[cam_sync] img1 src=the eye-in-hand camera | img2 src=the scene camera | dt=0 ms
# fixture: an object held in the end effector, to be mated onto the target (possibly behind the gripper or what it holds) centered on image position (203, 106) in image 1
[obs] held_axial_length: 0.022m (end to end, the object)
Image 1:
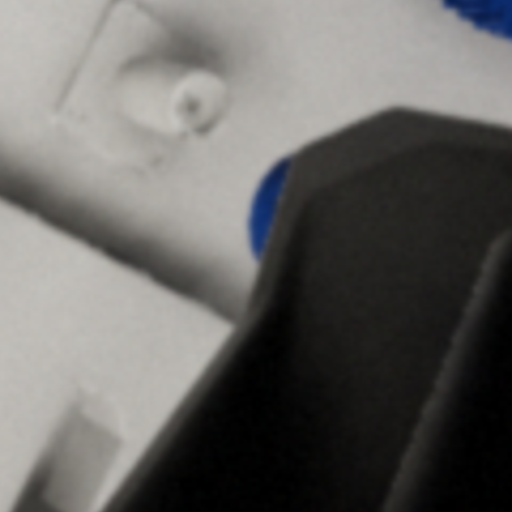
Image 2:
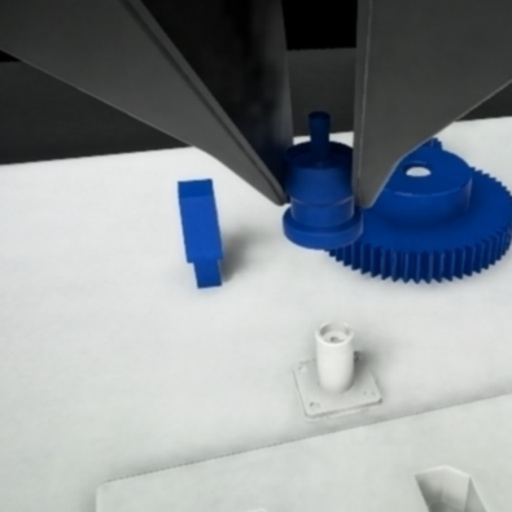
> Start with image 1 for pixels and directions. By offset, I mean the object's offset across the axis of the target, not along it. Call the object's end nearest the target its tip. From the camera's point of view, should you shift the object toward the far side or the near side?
The far side
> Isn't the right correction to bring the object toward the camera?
No
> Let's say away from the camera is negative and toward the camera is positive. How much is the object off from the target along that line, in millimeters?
+5.5 mm
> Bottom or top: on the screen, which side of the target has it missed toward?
bottom
